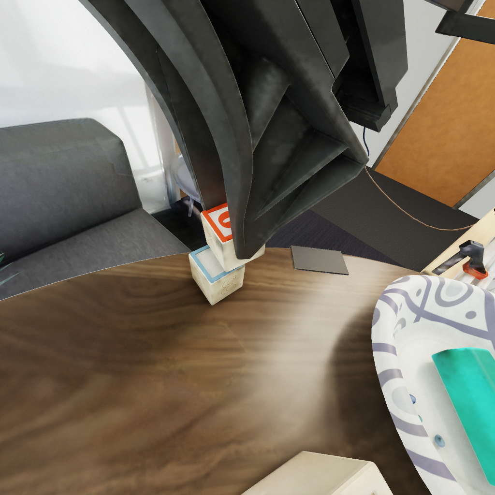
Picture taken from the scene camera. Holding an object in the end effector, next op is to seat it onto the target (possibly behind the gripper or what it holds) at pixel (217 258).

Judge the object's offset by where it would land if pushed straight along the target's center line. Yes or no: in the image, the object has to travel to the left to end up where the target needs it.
Yes
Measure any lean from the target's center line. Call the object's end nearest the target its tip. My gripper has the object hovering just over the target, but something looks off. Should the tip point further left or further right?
Further left.
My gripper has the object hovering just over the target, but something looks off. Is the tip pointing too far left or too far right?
Too far right.
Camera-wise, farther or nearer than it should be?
Farther
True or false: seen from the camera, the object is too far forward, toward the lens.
False
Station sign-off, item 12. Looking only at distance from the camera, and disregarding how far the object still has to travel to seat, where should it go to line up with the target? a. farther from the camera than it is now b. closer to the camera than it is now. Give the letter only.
b
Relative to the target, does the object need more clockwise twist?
No.
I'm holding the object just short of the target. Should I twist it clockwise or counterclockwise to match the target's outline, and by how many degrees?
Counterclockwise, 6.1 degrees.
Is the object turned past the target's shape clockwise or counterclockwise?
clockwise
